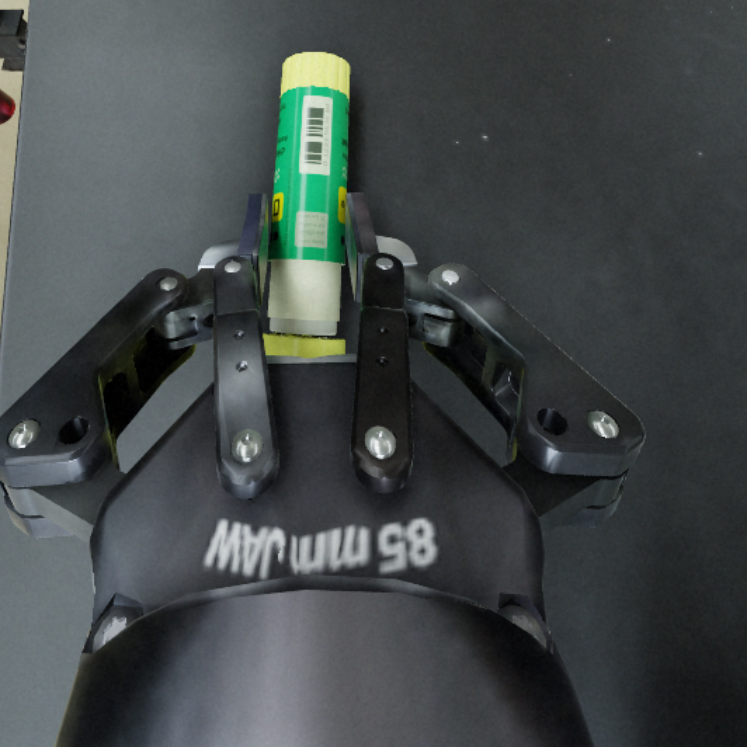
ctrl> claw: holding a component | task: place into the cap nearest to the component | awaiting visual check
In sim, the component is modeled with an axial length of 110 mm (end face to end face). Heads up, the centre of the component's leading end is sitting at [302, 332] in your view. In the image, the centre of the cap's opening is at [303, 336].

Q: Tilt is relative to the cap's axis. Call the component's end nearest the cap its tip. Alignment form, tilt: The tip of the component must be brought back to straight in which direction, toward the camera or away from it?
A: The tip must be brought back 2° toward the camera.
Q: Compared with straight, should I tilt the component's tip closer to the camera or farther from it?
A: Closer to the camera.
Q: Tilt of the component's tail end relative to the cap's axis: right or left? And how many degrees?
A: Left, 1°
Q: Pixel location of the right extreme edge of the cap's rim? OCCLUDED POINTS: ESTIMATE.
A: [341, 339]
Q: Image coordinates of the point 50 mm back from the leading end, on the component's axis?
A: [309, 199]
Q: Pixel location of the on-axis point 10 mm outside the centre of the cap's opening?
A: [305, 307]
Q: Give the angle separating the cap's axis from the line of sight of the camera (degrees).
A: 89°
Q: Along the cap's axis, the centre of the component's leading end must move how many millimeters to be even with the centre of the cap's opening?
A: 1.3 mm
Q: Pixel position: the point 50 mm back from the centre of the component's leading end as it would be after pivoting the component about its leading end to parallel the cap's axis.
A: [311, 200]
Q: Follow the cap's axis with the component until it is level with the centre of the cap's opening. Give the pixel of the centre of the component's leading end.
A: [302, 336]
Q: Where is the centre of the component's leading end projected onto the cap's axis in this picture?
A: [303, 333]
